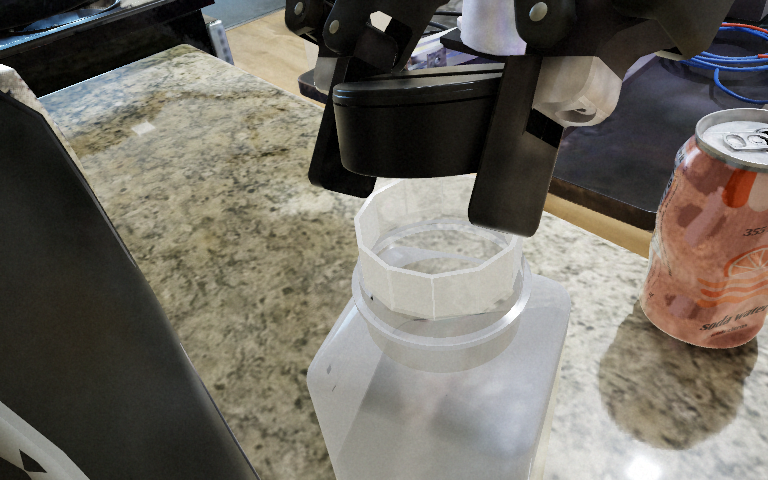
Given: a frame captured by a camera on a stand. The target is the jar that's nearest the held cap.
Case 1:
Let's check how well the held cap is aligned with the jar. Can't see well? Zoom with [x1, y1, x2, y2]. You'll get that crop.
[250, 0, 570, 320]
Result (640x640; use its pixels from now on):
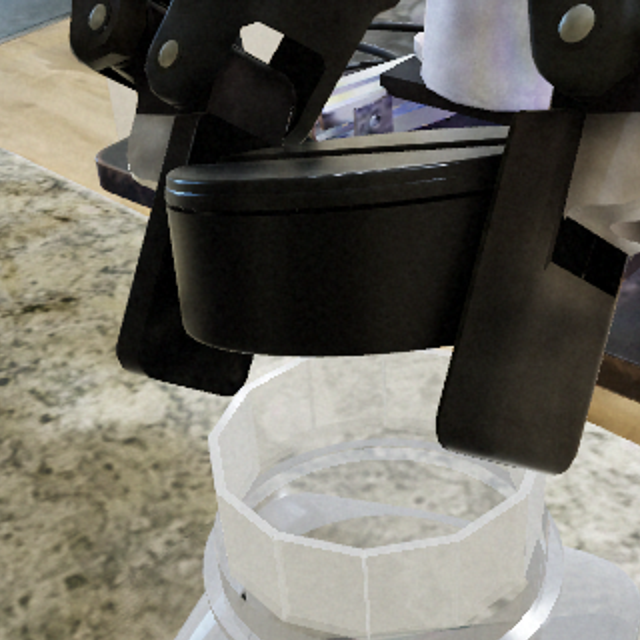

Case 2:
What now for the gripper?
Swing the held cap's top 20 degrees towards the camera, pivoting on its leading end. Move the held cap 2 mm left and 8 mm towards the camera. Then push it straight on.
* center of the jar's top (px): [374, 437]
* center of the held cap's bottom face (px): [379, 306]
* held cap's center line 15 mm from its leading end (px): [371, 193]
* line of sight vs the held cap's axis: 78 degrees
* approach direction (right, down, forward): [0.10, 0.76, 0.65]
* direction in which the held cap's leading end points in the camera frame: [0.10, 0.93, 0.35]
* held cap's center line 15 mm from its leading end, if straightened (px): [375, 205]
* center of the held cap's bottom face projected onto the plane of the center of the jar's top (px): [383, 403]
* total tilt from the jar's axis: 20 degrees
